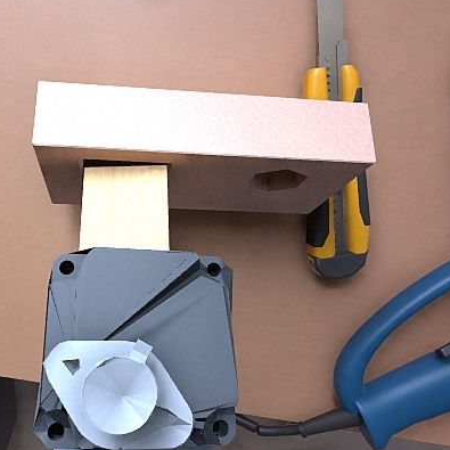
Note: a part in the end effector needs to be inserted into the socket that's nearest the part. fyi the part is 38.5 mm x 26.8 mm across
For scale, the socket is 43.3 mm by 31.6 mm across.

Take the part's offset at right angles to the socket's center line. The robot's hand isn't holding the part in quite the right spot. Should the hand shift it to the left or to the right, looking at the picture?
It should shift it to the left.

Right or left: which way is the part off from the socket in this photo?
It's off to the right.

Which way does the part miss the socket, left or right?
right

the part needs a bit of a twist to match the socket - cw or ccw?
cw

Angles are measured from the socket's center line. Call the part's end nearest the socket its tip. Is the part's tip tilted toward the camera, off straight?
No.
